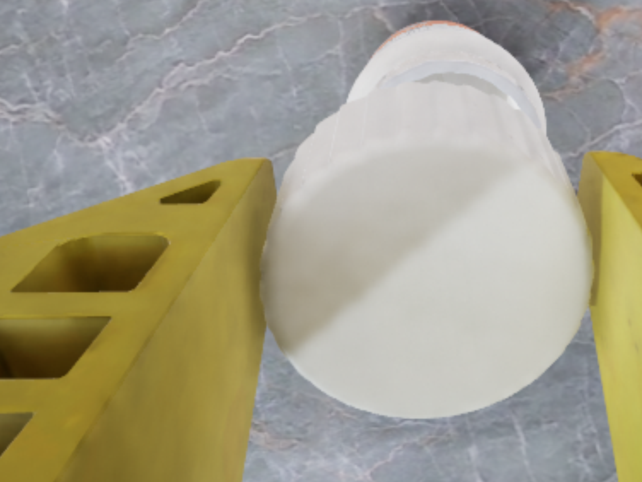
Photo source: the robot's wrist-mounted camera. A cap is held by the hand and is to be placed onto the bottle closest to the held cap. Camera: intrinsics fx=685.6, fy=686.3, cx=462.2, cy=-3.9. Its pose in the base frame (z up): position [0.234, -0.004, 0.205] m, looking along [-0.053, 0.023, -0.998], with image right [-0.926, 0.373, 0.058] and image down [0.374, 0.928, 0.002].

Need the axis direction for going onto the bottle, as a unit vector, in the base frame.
[0.00, 0.00, -1.00]

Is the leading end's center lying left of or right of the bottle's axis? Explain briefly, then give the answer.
Leading end at (426, 217), bottle at (449, 158)
Gap along the axis ≈ 26.1 mm
Pushed straight on, it lands at (425, 170)
Its miss has a component of 24.1 px left
Scale that way ≈ 5.53 px/mm
Offset = 24.1 / 5.53 = 4.4 mm
=> Left

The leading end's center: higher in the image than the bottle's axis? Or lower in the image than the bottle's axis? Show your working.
Leading end at (426, 217), bottle at (449, 158)
Gap along the axis ≈ 26.1 mm
Pushed straight on, it lands at (425, 170)
Its miss has a component of 12.1 px down in the image
Scale that way ≈ 5.53 px/mm
Offset = 12.1 / 5.53 = 2.2 mm
=> Lower

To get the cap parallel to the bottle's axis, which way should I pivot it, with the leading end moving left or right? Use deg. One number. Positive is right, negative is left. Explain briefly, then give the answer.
Leading end at (426, 217)
10 mm back along its center line: (428, 261)
If it were straight, that would be at (427, 242)
The difference has a component of 1.8 px right
At about 7.8 px/mm, that's 1.8 / 7.8 = 0.2 mm
Its back end leans asin(0.2 / 10) = 1° that way, so its leading end points left
=> 1

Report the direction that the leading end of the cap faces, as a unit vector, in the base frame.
[-0.07, -0.24, -0.97]

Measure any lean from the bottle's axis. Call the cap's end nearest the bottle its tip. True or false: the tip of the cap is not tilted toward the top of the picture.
False

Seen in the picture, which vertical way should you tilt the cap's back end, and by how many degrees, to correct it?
Up, 15°

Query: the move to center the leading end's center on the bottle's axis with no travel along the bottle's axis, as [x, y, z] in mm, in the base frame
[-4.9, -0.4, 0.0]
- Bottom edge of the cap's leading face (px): (425, 340)
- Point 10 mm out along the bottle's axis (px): (452, 172)
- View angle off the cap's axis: 33°
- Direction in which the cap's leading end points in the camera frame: [-0.08, -0.26, 0.96]
